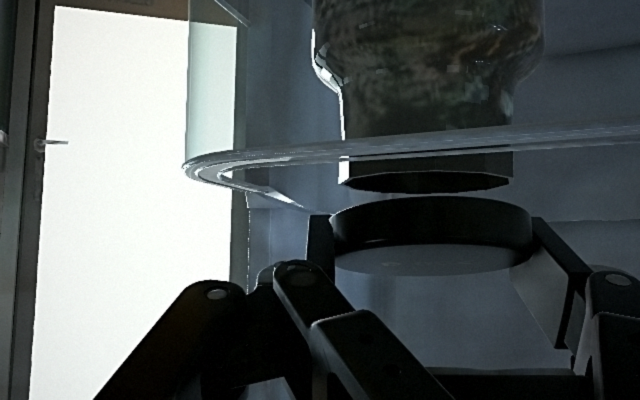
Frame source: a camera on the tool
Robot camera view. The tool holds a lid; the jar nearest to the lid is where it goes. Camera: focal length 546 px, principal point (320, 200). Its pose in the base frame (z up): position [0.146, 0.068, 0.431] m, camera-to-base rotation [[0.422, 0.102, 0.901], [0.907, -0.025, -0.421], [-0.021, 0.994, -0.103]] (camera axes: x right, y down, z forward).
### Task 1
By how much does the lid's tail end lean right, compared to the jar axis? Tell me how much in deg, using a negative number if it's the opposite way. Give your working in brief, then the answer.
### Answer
Leading end at (425, 223)
10 mm back along its center line: (426, 256)
If it were straight, that would be at (425, 256)
The difference has a component of 1.5 px right
At about 3.46 px/mm, that's 1.5 / 3.46 = 0.4 mm
Its tail end leans asin(0.4 / 10) = 2° that way, so its leading end points left
Final answer: 2

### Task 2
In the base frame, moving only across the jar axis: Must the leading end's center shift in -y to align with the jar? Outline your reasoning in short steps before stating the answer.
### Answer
Move right ≈ -0.1 mm, along [0.24, 0.97, 0.00]
Move away from the camera ≈ 2.5 mm, along [0.97, -0.24, 0.00]
y: -0.1 × 0.97 + 2.5 × -0.24 = -0.7 mm
Final answer: Yes

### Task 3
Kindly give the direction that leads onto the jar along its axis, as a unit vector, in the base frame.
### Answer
[0.00, 0.00, -1.00]

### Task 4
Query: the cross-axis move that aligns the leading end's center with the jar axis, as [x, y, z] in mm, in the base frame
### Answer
[2.4, -0.7, 0.0]

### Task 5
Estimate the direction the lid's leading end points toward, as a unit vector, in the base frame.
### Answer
[0.16, -0.08, -0.98]

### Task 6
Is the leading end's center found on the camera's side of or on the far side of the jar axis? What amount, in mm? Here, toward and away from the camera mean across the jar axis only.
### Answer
Unclear from this view: somewhere between 8.0 mm to the camera's side and 3.0 mm to the far side. A closer look or another angle would help.

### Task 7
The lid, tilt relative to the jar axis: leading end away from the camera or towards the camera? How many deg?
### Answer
10° away

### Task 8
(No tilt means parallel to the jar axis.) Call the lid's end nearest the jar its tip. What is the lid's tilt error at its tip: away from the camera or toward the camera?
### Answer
The tip is off by 10° away from the camera.
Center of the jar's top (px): (425, 184)
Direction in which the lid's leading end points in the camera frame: [0.01, -0.96, 0.28]
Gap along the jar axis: 11.8 mm
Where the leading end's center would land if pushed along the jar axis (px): (425, 183)
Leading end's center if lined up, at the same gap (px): (425, 223)
